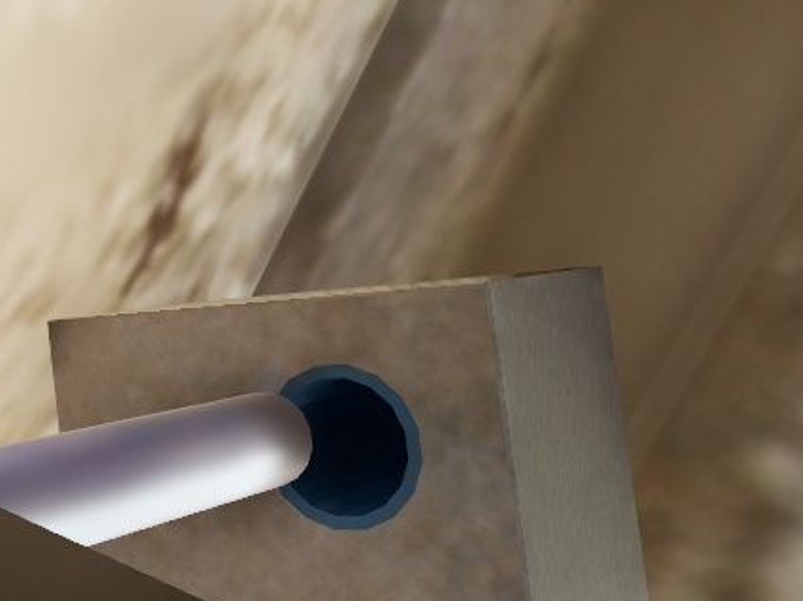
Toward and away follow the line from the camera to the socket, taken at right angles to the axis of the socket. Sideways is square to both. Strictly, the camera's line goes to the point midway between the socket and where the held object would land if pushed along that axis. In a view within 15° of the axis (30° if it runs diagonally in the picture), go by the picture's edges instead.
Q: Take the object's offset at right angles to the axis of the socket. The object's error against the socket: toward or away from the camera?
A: Away
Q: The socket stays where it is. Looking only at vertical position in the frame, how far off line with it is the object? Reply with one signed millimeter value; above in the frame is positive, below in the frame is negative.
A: +3.3 mm
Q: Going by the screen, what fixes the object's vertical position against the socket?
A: Bring it lower
